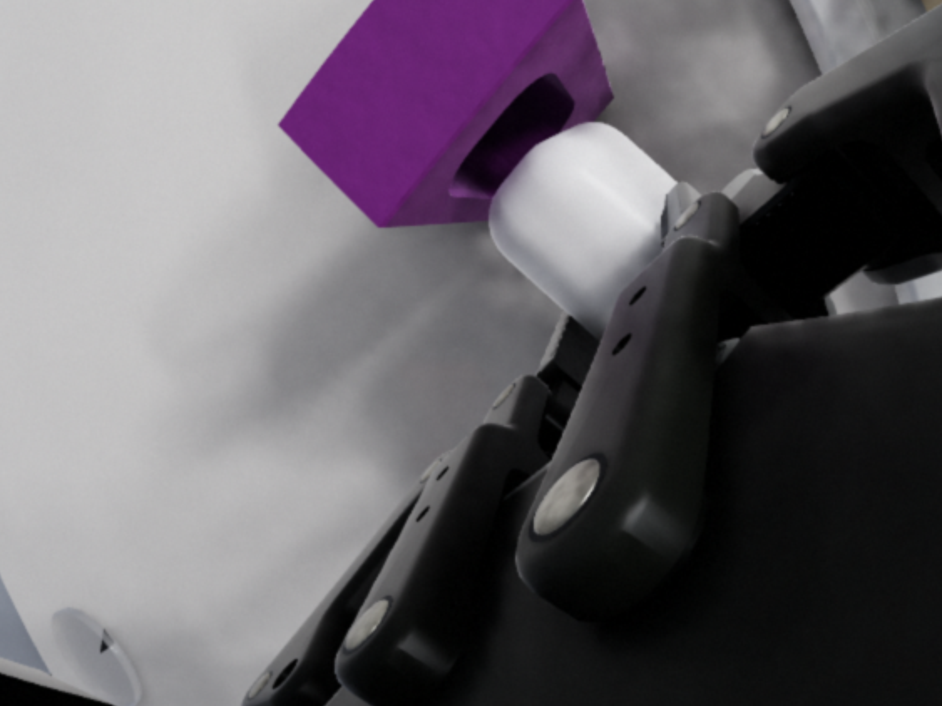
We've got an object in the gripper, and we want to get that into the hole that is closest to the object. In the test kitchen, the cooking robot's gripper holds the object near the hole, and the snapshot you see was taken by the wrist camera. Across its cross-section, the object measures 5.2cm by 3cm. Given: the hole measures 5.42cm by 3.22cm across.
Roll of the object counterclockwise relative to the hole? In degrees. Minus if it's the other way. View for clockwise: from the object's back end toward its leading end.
13
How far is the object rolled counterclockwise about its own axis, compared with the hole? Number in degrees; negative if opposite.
13
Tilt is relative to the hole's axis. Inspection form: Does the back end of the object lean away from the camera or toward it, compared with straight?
The back end leans 5° away from the camera.
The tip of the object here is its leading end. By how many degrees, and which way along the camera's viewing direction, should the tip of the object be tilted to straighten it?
5° away from the camera
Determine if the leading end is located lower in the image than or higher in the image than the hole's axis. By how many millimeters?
0 mm
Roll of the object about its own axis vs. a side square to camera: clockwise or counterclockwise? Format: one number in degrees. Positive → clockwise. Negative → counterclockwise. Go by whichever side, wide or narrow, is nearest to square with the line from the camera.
-17
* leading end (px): (533, 157)
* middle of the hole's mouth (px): (520, 143)
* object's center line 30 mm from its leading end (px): (632, 245)
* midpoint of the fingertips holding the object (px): (657, 275)
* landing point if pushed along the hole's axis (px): (521, 146)
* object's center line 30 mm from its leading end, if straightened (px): (634, 245)
